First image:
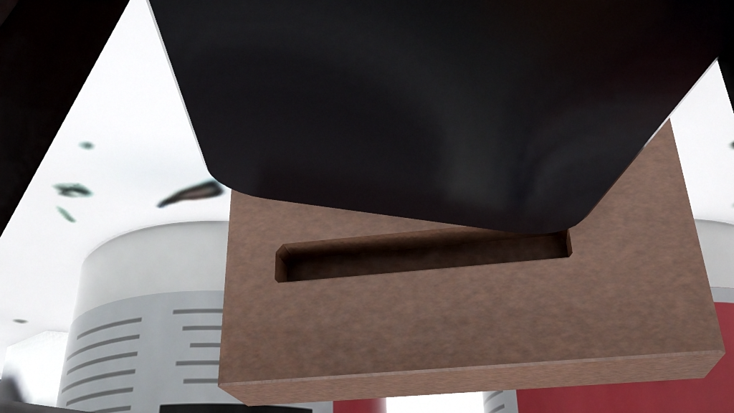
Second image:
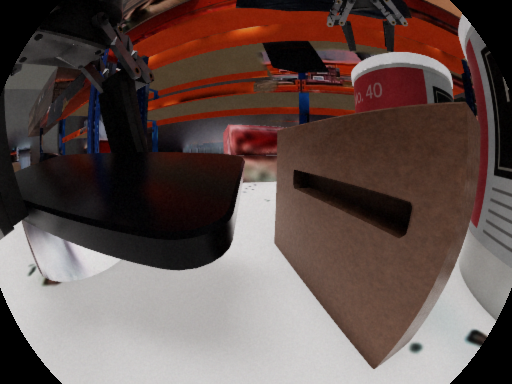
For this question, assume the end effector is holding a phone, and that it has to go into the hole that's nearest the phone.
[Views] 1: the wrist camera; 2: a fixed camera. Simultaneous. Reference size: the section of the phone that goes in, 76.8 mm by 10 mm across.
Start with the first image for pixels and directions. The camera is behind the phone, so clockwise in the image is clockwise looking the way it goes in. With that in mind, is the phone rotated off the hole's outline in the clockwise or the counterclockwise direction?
It's rotated off in the clockwise direction.

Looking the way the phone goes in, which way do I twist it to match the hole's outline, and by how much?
Counterclockwise, 9°

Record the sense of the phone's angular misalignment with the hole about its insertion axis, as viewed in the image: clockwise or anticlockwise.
clockwise

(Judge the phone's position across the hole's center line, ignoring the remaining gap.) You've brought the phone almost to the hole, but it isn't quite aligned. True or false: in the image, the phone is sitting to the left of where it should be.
True

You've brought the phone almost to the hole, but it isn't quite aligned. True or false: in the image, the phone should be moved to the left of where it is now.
False

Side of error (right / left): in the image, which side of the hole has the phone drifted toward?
Left

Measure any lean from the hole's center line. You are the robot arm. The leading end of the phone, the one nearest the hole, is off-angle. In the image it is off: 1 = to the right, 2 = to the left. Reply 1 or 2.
2

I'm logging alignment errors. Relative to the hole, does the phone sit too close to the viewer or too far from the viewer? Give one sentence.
It sits too close to the viewer.

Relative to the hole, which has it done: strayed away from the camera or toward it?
toward

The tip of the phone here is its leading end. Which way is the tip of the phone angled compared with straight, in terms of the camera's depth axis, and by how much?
Away from the camera, 7°

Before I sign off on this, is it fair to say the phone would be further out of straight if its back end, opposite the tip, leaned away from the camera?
No
